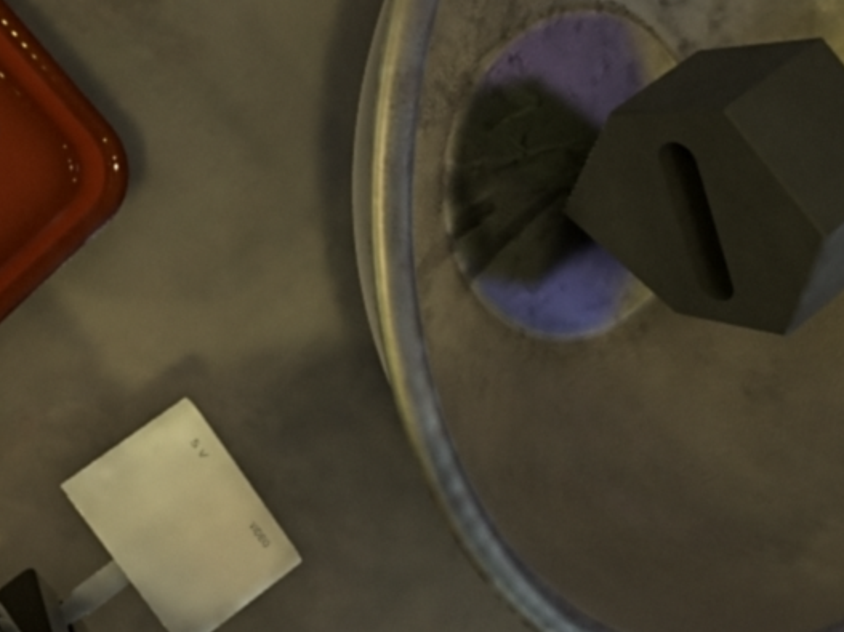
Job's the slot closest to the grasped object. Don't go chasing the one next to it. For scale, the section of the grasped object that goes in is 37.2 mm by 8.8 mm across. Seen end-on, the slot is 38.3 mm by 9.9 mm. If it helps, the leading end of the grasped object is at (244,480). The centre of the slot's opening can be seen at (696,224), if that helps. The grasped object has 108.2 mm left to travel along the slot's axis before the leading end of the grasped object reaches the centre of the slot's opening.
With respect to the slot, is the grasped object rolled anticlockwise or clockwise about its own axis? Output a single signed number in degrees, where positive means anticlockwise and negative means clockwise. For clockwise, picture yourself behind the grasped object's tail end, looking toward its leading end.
16
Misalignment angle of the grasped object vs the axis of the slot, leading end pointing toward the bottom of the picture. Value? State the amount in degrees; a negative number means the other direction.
0
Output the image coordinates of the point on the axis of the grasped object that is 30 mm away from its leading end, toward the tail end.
(106,582)
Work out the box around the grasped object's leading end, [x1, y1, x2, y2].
[186, 397, 301, 560]
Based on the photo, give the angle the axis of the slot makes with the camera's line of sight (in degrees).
53°
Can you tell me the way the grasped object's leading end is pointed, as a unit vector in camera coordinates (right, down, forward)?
[0.79, -0.58, 0.22]
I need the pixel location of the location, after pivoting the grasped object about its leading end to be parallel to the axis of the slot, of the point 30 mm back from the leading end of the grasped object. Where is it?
(106,582)
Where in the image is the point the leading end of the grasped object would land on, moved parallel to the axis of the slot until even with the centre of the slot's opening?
(660,175)
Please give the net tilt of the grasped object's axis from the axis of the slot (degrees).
1°
